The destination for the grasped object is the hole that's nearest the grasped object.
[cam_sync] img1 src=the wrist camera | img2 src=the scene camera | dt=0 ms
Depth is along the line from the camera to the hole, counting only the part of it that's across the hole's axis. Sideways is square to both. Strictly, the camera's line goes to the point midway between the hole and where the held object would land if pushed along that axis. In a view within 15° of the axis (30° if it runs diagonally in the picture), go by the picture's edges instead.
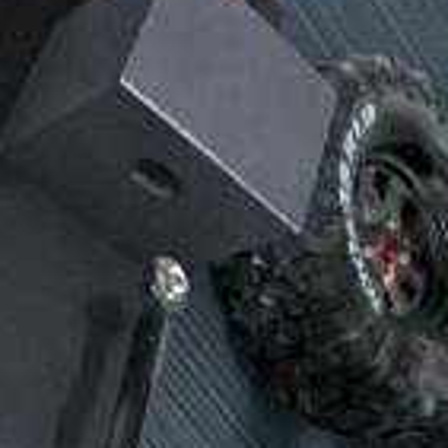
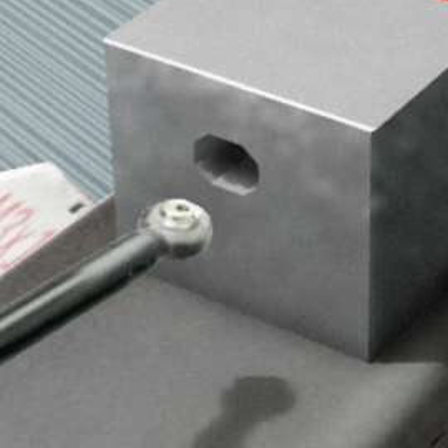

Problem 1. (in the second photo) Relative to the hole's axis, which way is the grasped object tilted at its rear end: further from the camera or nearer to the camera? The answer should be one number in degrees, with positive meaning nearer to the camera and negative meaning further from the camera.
6
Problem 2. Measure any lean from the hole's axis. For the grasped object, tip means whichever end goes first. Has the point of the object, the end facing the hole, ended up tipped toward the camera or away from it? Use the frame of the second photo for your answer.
Away from it
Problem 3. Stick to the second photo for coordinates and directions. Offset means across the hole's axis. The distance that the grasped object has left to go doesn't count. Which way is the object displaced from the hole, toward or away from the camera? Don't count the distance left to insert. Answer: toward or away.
toward
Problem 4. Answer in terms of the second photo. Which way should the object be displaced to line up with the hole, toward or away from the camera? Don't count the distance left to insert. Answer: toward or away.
away
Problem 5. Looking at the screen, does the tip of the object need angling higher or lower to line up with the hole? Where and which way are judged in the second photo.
Higher
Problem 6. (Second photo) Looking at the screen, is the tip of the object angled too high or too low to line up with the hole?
Too low
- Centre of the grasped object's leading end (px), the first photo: [166, 264]
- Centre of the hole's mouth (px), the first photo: [157, 178]
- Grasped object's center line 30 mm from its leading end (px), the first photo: [132, 409]
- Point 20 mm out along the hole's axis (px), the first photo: [124, 267]
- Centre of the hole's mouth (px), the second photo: [225, 164]
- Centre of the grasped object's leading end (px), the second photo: [196, 216]
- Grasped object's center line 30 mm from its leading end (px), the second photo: [53, 305]
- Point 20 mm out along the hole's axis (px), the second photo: [140, 232]
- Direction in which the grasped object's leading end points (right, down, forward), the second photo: [0.55, -0.30, 0.78]
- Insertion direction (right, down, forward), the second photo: [0.56, -0.42, 0.71]
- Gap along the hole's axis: 16 mm
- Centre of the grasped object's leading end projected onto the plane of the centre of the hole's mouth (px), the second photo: [262, 162]
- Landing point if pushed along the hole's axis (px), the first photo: [190, 194]
